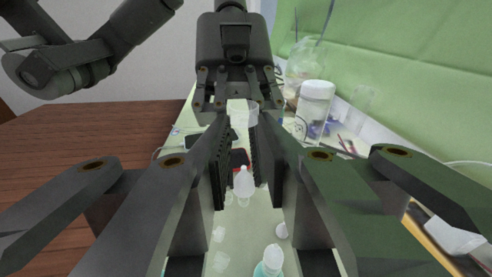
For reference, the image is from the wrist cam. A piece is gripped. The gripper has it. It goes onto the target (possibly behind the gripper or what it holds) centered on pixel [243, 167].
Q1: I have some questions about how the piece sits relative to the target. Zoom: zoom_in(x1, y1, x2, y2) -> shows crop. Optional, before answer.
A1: zoom_in(190, 90, 290, 190)
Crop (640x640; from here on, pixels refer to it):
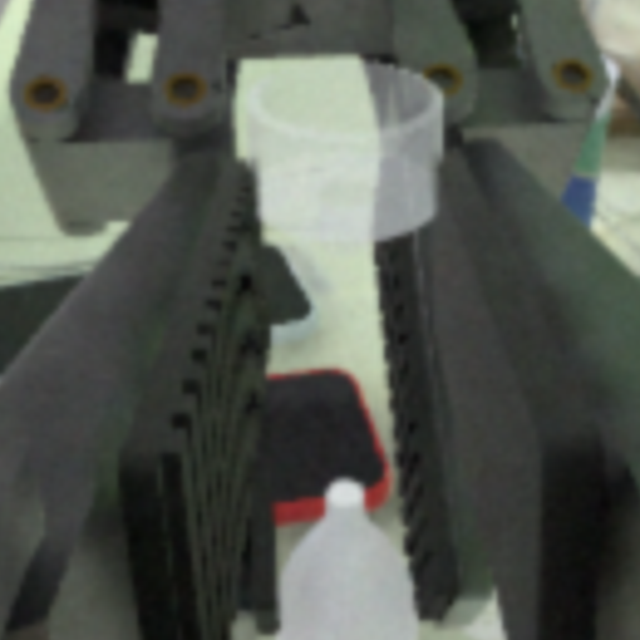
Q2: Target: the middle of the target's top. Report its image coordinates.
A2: [345, 493]
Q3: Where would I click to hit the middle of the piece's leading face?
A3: [345, 243]
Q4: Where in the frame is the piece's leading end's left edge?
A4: [320, 243]
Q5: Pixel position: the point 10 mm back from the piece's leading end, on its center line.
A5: [345, 159]
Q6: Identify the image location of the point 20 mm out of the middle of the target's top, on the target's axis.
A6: [345, 363]
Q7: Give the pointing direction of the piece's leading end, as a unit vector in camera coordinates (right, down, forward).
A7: [0.00, 0.82, 0.57]
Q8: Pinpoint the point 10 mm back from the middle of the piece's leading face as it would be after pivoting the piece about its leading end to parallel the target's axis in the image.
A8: [345, 158]
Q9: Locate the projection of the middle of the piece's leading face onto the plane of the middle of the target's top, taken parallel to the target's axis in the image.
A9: [346, 483]
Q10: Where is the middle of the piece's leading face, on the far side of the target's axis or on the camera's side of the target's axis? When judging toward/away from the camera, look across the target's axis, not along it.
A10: Far side
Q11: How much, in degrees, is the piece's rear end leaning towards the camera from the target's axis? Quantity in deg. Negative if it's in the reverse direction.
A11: 1
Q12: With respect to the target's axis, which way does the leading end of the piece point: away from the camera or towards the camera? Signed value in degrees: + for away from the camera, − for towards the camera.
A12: 1
